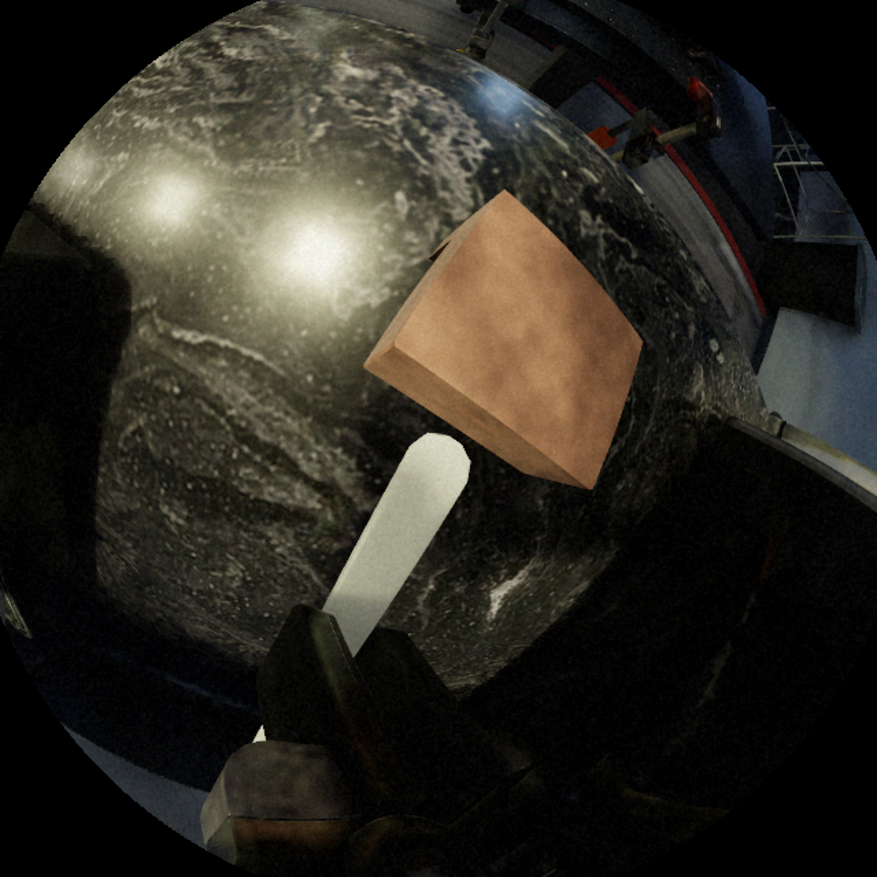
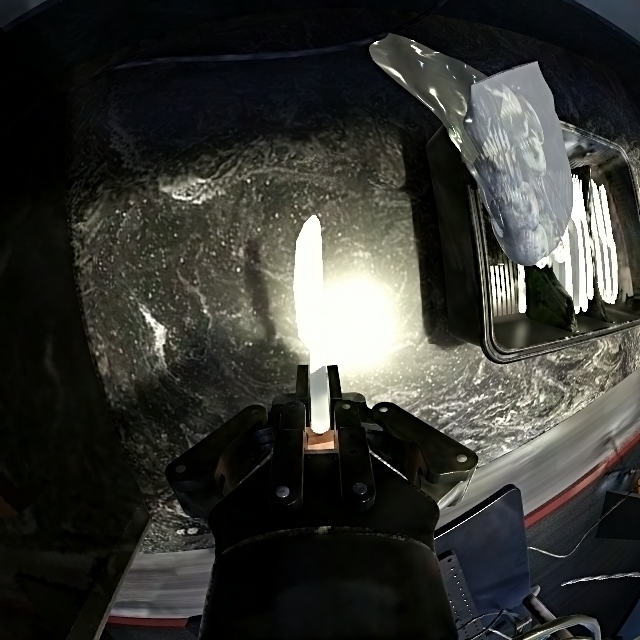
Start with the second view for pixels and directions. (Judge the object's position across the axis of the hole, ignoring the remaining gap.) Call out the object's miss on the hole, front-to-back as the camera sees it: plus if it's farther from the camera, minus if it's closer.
-3 mm

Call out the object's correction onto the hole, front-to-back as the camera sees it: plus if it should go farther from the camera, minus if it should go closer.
+3 mm

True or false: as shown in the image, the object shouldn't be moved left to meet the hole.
False

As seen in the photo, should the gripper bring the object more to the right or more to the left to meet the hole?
It should bring it more to the left.

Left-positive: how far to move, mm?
6 mm
